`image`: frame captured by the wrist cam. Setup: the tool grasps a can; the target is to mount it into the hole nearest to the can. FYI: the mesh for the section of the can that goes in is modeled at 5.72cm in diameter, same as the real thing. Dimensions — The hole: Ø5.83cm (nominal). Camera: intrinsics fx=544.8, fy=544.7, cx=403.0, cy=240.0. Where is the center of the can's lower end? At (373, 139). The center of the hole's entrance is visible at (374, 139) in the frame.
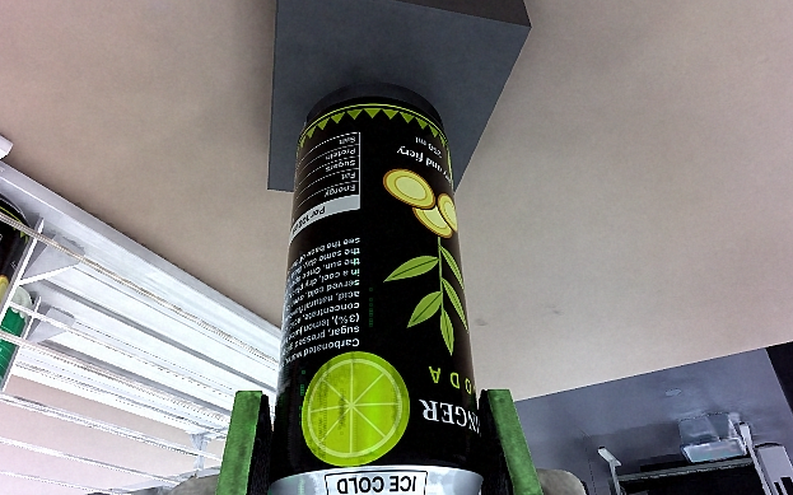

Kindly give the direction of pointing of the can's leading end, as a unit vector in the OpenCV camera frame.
[-0.04, -0.84, 0.54]

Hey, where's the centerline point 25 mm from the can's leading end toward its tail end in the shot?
(374, 189)

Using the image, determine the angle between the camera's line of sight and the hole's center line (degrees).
44

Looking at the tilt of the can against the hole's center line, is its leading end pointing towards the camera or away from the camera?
towards

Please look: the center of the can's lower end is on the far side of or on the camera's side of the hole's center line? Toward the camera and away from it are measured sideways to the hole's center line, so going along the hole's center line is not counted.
camera's side

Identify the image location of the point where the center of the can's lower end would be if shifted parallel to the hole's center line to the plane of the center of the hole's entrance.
(373, 120)
